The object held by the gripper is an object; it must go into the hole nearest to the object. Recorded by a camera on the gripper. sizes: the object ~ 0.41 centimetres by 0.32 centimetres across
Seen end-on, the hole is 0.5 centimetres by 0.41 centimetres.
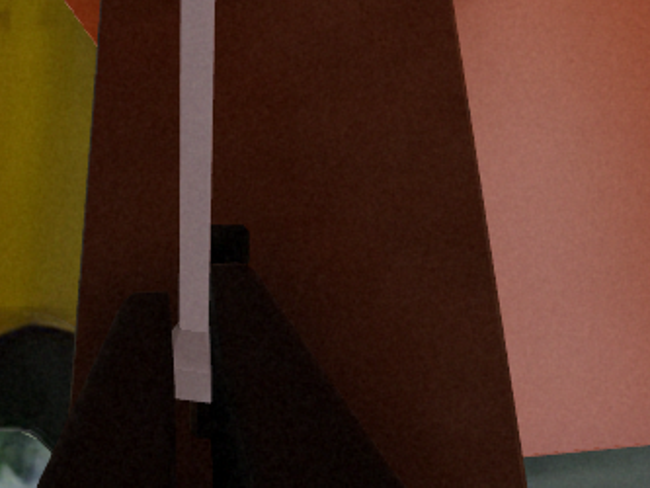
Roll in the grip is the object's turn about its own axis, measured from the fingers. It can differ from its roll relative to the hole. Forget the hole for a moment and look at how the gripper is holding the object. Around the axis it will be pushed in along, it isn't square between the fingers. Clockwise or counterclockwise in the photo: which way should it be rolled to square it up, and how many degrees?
counterclockwise, 9 degrees

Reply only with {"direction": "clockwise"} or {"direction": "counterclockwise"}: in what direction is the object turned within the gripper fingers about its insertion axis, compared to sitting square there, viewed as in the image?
{"direction": "clockwise"}

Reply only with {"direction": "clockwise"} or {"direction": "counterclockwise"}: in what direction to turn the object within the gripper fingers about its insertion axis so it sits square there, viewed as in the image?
{"direction": "counterclockwise"}

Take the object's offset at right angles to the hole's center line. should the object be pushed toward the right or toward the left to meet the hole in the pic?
toward the right

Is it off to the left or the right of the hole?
left

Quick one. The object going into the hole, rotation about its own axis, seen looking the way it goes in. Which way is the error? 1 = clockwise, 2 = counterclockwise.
1

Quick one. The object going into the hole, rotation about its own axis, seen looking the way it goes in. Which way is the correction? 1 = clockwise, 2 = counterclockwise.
2

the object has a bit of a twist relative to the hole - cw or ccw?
cw

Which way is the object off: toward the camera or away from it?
Toward the camera, 3 mm.

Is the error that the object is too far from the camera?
No

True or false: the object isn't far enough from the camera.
True

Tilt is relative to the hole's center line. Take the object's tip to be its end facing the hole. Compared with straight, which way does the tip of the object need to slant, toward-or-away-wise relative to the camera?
Away from the camera
